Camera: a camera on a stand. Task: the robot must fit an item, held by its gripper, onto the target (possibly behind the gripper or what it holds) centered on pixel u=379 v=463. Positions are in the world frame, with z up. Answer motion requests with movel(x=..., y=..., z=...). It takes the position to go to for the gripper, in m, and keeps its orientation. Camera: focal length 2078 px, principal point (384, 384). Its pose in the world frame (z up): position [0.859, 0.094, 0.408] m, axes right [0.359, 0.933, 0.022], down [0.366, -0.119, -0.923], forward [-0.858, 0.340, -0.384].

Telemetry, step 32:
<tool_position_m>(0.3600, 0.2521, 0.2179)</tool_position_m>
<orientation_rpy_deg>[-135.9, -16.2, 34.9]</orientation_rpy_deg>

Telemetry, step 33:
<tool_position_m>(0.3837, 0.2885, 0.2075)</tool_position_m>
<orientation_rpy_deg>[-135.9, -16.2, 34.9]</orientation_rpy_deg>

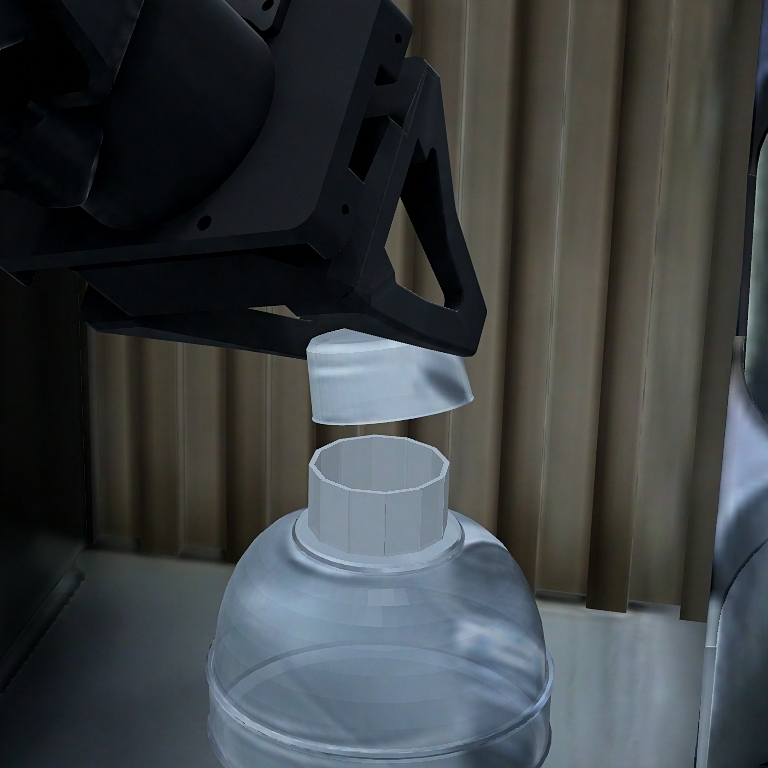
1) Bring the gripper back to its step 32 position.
movel(x=0.3600, y=0.2521, z=0.2179)

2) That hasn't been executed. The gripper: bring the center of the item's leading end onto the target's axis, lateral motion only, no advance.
movel(x=0.3944, y=0.2808, z=0.2075)

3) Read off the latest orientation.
[-135.9, -16.2, 34.9]
